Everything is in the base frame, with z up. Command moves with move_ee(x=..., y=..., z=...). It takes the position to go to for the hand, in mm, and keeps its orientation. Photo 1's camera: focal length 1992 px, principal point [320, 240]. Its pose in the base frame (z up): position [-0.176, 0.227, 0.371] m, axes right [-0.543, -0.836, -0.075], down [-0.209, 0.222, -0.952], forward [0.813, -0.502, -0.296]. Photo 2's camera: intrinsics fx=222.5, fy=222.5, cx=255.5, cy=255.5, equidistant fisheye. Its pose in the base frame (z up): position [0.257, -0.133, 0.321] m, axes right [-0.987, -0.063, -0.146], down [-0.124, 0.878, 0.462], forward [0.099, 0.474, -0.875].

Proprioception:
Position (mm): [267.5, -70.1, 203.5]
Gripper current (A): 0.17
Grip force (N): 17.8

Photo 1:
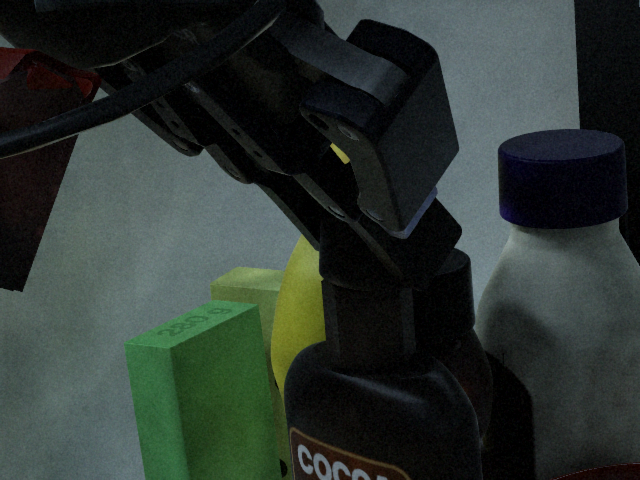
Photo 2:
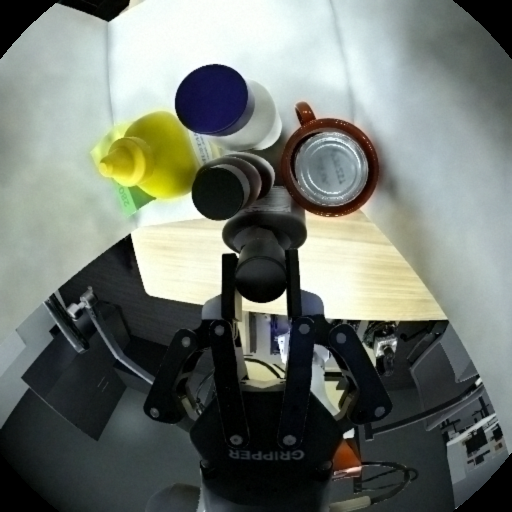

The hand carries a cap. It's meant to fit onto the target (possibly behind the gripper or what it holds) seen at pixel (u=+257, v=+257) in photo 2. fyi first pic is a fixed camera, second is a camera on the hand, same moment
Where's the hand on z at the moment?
203.5 mm
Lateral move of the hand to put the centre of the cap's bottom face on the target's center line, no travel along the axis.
move_ee(x=271.3, y=-70.2, z=203.5)
